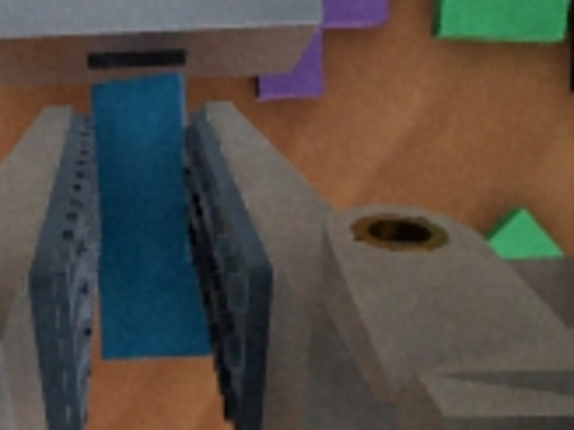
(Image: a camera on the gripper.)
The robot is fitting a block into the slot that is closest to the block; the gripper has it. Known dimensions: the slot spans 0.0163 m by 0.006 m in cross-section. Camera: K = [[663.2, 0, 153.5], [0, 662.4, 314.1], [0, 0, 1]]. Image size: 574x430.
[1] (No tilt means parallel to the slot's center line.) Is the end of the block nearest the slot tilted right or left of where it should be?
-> right
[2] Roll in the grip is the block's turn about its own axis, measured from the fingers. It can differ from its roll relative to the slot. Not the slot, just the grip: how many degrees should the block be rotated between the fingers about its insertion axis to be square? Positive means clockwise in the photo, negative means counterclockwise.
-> 15.8°
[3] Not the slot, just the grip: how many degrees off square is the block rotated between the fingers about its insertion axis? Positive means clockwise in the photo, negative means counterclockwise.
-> -15.8°
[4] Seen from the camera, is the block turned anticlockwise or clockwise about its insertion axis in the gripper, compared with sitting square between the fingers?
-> Anticlockwise
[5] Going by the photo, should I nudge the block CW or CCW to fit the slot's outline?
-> Nudge it 17.5° CW.
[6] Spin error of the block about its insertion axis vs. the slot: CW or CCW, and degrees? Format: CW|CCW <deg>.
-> CCW 17.5
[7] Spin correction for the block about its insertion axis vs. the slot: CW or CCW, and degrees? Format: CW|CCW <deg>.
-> CW 17.5
